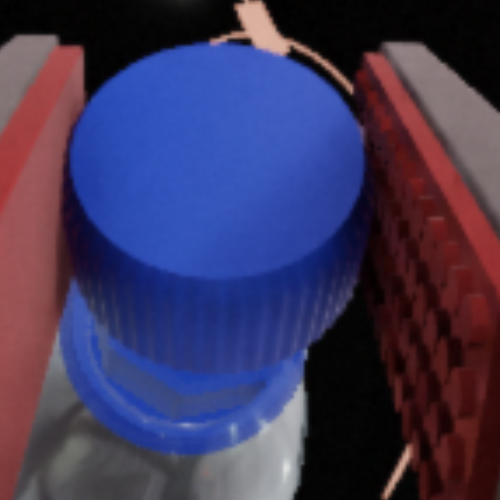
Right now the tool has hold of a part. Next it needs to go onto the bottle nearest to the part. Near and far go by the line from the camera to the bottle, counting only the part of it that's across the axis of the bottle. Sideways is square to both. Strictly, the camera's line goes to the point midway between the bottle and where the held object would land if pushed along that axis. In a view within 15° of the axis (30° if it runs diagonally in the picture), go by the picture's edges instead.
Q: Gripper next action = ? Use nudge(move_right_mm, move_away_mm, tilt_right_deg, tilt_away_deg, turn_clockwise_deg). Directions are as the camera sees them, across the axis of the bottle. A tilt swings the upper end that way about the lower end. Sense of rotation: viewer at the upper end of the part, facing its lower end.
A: nudge(0.8, -1.6, 11, -7, 0)
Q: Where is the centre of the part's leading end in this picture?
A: [216, 243]
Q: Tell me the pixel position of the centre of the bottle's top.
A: [203, 290]
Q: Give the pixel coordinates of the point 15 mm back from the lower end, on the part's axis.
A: [217, 157]
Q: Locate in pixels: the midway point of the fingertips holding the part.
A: [216, 149]
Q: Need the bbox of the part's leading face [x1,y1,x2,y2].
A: [71, 130, 360, 374]
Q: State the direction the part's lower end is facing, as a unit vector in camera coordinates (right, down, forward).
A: [-0.01, 0.65, 0.76]
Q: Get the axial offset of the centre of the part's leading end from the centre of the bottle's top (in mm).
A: 10.0 mm
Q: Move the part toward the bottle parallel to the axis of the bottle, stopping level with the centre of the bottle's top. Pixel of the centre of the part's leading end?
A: [202, 275]
